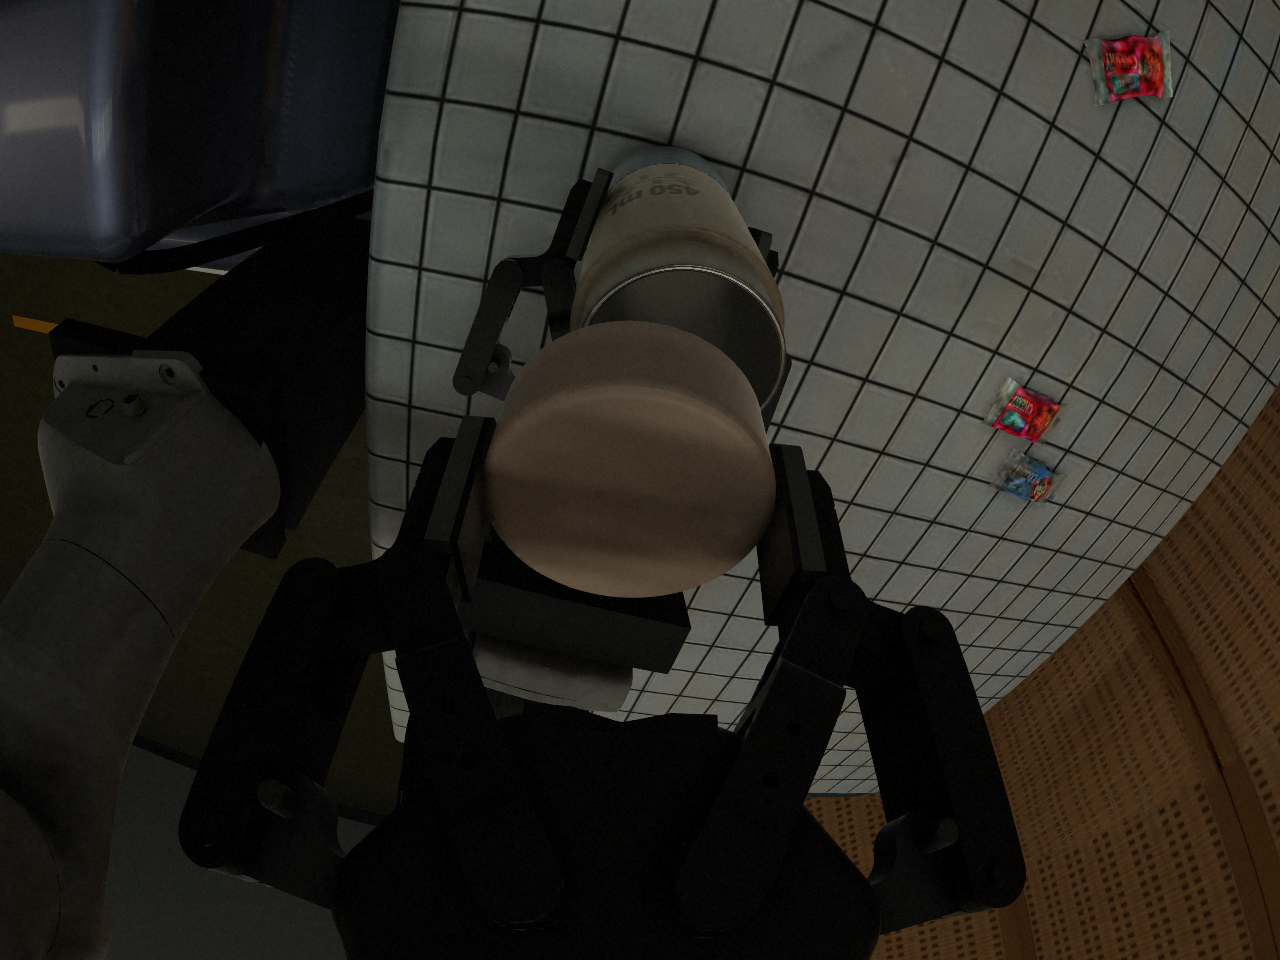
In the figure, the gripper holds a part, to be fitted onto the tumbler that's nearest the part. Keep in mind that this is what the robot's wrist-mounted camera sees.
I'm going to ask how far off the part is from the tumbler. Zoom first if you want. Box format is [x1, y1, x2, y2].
[280, 170, 800, 690]
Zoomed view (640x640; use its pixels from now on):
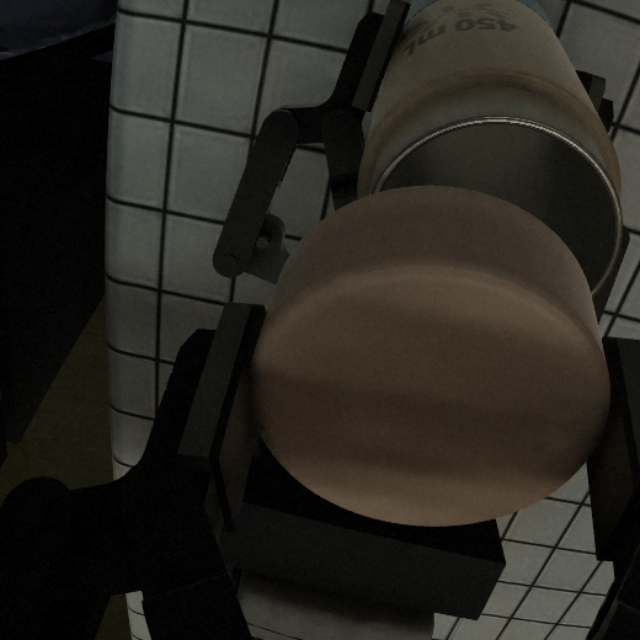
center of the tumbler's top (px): (494, 239)
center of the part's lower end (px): (432, 328)
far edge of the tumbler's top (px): (494, 344)
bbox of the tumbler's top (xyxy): [362, 115, 623, 343]
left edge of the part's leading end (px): (276, 332)
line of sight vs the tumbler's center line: 30 degrees
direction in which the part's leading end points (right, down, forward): [0.02, -0.66, 0.75]
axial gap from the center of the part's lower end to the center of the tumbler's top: 21.6 mm
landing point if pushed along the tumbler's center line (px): (434, 270)

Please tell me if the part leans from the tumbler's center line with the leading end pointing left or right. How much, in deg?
1 degree right

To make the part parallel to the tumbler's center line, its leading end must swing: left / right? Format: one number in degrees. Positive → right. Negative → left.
-1

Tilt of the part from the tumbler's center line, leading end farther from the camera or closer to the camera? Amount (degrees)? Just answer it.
1 degree closer

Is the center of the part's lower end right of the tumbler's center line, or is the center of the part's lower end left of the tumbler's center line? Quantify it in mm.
13.3 mm left

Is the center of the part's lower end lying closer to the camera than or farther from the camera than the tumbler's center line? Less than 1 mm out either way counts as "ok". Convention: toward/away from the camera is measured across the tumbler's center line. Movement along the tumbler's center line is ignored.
farther

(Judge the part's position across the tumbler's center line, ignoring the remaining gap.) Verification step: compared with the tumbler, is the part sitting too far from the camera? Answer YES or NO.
YES
